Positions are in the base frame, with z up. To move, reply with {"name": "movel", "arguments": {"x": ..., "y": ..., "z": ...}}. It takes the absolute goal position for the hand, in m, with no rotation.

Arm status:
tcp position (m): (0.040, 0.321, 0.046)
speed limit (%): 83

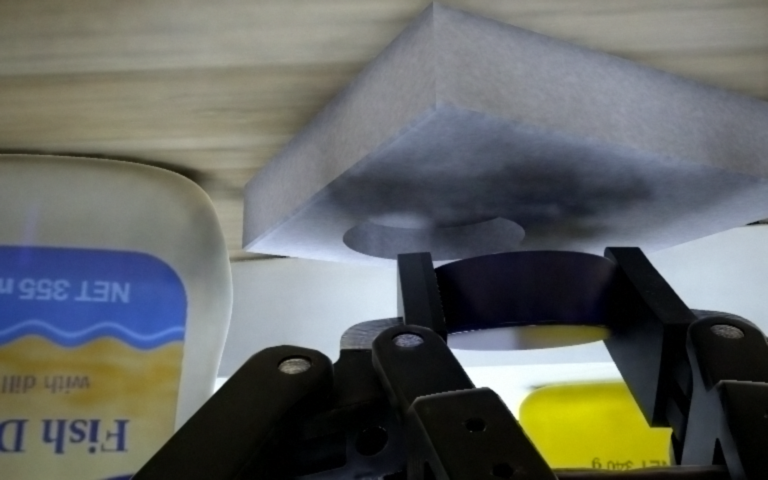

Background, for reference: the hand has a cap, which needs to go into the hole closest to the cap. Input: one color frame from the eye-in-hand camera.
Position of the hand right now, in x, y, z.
(0.040, 0.321, 0.046)

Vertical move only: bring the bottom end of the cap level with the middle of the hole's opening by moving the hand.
{"name": "movel", "arguments": {"x": 0.040, "y": 0.321, "z": 0.036}}
